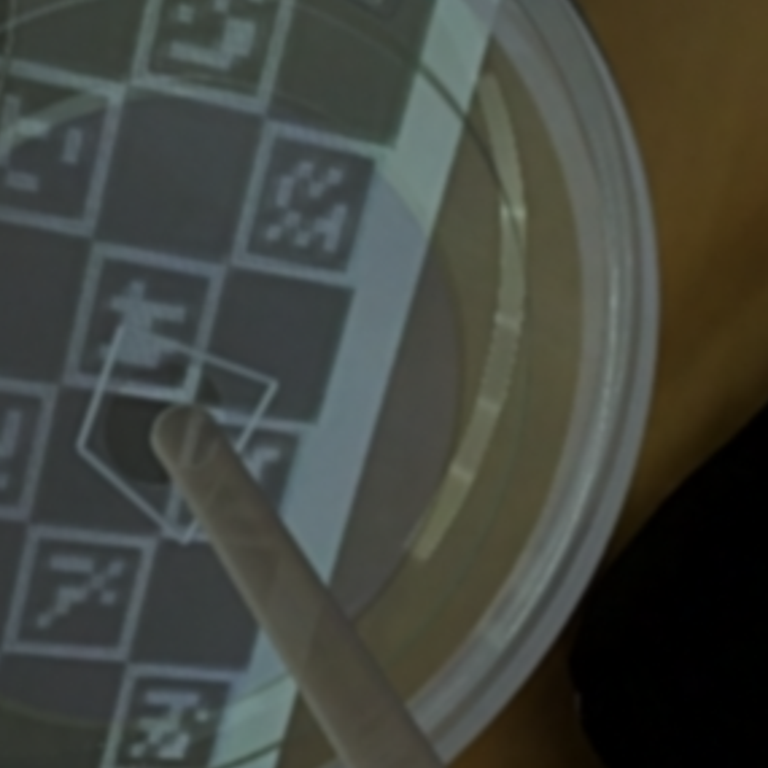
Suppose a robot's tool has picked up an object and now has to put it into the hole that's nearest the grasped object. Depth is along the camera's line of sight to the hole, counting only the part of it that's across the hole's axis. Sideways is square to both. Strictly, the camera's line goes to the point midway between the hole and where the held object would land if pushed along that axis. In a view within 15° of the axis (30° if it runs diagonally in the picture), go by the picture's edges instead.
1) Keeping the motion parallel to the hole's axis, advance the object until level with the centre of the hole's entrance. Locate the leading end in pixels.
(182, 432)
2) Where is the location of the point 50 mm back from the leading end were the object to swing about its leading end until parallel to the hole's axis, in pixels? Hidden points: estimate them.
(452, 710)
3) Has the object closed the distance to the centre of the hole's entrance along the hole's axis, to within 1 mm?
yes
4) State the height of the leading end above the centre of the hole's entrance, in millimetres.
0.7 mm
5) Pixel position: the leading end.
(185, 436)
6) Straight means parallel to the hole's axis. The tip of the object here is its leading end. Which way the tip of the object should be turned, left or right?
It should be turned to the left.
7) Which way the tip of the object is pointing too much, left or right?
It points too much to the right.
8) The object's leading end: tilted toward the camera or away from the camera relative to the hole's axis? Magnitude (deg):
away, 8°
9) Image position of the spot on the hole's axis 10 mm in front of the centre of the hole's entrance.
(229, 482)
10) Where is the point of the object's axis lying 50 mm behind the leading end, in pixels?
(348, 694)
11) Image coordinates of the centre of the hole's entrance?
(182, 434)
